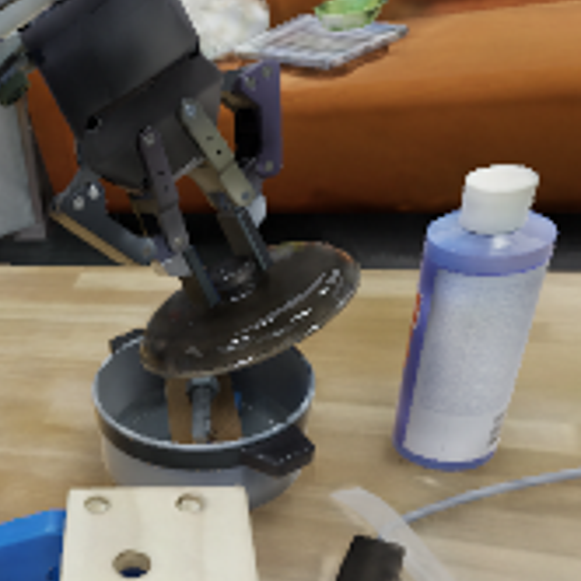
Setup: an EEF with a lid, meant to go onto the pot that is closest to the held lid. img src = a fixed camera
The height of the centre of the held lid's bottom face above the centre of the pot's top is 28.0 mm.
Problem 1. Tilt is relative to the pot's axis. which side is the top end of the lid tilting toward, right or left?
left
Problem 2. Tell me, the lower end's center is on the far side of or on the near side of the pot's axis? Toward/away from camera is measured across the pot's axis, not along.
Far side
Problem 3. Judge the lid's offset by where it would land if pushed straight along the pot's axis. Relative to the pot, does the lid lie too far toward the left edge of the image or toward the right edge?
It lies too far toward the right edge.
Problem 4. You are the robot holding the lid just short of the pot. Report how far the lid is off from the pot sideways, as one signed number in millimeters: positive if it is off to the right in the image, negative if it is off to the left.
+24.0 mm
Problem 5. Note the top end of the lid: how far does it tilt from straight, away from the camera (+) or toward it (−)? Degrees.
5°
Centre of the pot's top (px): (198, 379)
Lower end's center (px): (242, 314)
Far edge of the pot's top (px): (200, 322)
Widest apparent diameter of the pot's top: 225 px
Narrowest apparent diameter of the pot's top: 125 px
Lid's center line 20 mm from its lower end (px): (229, 286)
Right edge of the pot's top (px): (317, 376)
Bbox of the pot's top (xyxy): [91, 322, 315, 447]
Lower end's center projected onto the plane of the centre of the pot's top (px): (241, 353)
